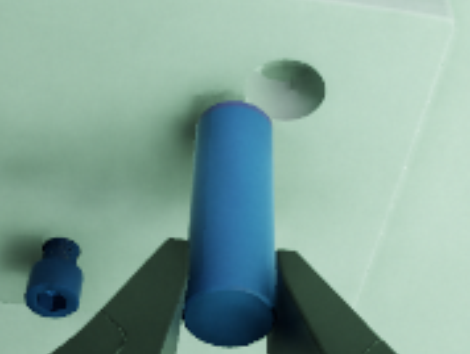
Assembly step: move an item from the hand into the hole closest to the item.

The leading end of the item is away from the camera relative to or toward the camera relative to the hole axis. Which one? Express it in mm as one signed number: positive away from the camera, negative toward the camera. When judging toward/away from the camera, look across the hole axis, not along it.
4.1
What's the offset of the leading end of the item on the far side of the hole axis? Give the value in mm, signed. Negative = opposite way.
4.1
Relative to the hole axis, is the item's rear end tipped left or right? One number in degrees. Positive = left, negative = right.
0
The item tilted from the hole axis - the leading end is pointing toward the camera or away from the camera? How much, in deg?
Away, 1°
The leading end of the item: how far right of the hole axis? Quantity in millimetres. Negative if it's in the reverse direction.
-10.6
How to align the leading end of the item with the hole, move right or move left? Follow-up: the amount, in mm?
Right, 10.6 mm
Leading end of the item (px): (234, 129)
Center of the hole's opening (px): (285, 91)
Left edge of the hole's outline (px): (245, 91)
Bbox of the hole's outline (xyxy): [245, 60, 325, 121]
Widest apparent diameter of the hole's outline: 80 px
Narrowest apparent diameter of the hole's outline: 61 px
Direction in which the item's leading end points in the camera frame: [0.01, -0.58, 0.82]
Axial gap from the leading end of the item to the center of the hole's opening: 7.4 mm
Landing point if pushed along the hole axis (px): (235, 105)
